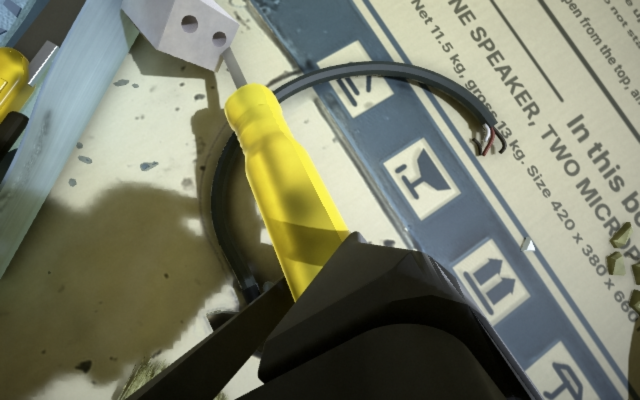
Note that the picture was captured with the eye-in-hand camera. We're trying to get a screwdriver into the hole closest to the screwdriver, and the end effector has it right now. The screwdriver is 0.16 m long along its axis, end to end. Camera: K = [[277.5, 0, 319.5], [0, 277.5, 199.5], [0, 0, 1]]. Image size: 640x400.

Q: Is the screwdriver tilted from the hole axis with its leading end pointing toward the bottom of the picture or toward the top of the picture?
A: up

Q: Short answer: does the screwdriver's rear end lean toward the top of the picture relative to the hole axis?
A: no

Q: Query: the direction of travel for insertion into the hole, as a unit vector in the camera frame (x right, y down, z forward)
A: [-0.63, -0.70, 0.33]

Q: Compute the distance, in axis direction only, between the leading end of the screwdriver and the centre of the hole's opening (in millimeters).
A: 3.1

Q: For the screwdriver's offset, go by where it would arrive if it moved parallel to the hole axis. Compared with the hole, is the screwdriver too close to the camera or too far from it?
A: Too far

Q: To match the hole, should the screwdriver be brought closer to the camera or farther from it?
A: Closer

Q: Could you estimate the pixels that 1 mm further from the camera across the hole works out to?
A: 1.7

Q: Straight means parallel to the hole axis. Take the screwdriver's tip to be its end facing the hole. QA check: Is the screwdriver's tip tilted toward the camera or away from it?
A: The tip is tilted 9° away from the camera.

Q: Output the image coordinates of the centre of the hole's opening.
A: (219, 39)

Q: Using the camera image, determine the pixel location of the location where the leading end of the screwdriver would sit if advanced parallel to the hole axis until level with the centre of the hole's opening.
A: (222, 47)

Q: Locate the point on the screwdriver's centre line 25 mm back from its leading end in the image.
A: (238, 77)

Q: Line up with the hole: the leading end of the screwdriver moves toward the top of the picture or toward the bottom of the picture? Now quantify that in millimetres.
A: 1.8 mm up

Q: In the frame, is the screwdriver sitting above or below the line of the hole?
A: Below

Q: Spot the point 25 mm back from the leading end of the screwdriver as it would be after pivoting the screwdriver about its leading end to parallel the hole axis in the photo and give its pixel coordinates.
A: (250, 74)
